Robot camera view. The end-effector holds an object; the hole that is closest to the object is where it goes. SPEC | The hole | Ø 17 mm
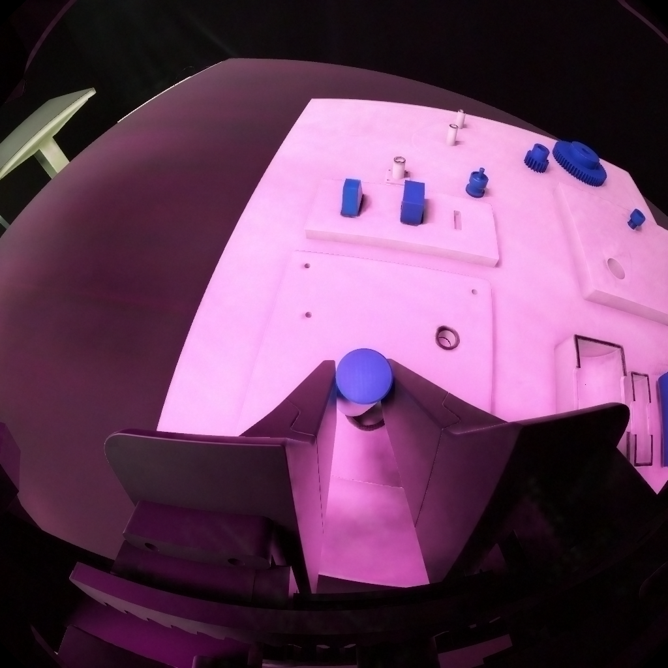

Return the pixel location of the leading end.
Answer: (352, 397)
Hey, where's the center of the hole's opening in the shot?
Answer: (368, 405)
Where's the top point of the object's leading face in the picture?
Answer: (352, 379)
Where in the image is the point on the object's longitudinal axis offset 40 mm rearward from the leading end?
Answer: (361, 381)
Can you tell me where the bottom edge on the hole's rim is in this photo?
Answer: (368, 425)
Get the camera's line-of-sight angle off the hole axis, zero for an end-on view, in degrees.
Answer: 11°
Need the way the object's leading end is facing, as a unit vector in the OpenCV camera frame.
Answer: [-0.01, 0.32, 0.95]
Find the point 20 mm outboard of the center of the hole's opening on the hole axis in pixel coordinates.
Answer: (370, 395)
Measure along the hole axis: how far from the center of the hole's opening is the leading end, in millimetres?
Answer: Can't tell exactly when looking along the axis: about 0 to 5 mm. A look from the side would help.
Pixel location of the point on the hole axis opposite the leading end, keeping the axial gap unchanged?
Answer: (368, 404)
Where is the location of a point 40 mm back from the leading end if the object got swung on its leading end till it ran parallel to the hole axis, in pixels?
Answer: (351, 370)
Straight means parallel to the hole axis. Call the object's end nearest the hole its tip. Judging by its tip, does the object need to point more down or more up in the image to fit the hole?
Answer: down
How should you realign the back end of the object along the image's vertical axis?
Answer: Tilt it up
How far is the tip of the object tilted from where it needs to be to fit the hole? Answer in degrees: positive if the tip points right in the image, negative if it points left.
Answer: -4°
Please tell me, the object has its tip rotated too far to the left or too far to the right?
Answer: Too far to the left.
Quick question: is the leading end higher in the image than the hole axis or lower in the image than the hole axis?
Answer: higher
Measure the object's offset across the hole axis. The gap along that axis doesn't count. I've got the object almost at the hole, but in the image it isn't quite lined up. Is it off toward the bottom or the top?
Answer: top
